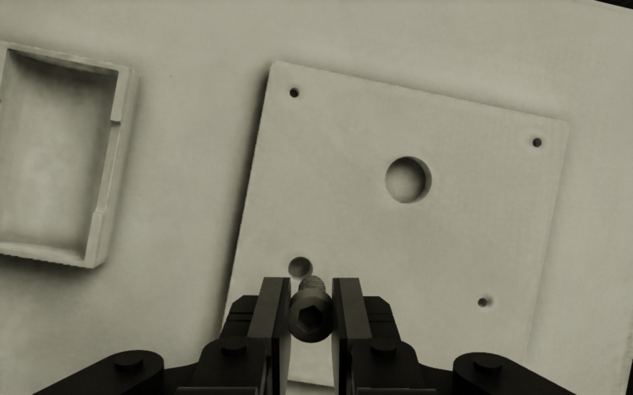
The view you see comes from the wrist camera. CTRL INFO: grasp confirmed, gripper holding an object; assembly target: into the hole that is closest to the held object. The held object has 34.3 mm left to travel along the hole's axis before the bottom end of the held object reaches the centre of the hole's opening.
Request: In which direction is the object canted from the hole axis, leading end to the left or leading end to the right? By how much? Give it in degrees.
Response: Right, 6 deg

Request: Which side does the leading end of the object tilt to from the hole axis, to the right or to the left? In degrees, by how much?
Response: Right, 6 deg

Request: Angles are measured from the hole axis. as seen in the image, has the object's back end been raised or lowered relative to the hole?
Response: it's been lowered.

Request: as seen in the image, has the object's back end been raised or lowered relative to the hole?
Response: it's been lowered.

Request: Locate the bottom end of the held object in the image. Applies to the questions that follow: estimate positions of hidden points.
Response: [312, 288]

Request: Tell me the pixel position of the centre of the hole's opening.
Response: [300, 269]

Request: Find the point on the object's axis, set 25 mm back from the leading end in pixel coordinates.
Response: [311, 316]

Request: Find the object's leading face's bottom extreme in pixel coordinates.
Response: [312, 301]

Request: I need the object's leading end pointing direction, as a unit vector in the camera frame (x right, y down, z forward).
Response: [0.00, -0.13, 0.99]

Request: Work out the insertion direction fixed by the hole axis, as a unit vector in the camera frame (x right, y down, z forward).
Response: [-0.11, -0.04, 0.99]

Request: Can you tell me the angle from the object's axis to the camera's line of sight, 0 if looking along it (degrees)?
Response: 16 deg

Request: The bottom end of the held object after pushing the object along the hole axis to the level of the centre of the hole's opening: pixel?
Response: [302, 270]

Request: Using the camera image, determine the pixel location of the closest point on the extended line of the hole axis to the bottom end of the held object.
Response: [309, 287]

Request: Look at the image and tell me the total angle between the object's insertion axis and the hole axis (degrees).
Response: 8 deg
